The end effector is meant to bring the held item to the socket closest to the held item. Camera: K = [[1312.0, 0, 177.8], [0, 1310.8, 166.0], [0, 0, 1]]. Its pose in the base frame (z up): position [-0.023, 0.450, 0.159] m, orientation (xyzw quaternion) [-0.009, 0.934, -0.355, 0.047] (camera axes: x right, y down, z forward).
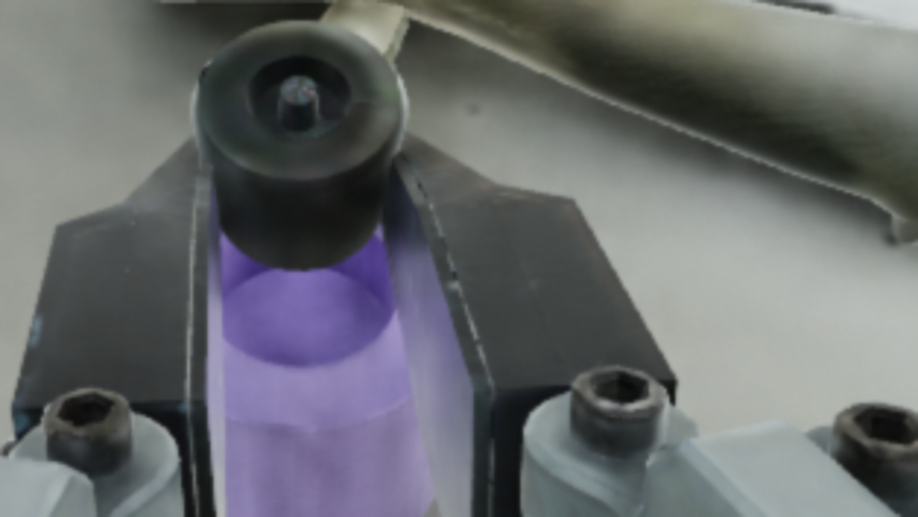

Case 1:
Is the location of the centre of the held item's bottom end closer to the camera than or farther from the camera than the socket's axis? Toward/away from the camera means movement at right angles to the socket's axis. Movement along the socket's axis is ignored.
closer

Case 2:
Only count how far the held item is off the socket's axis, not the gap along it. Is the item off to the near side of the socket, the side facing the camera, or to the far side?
near

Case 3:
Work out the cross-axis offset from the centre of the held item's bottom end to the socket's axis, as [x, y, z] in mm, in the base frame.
[0.1, -2.6, 0.0]

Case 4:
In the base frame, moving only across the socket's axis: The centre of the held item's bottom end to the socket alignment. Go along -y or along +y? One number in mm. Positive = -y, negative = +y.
2.6

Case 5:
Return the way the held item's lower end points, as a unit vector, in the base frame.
[0.01, -0.12, -0.99]

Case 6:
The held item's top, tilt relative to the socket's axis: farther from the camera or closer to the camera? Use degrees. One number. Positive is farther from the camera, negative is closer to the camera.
-6.8

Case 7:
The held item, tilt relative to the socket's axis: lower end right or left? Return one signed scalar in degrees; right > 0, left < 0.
-0.7
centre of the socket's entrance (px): [299, 282]
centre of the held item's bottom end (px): [298, 205]
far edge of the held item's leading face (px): [297, 137]
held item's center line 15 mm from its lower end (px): [298, 120]
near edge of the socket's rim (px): [300, 367]
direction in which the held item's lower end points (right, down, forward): [0.07, 0.57, 0.82]
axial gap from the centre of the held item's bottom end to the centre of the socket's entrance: 17.1 mm
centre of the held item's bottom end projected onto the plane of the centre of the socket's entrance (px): [300, 300]
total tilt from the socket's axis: 6.8°
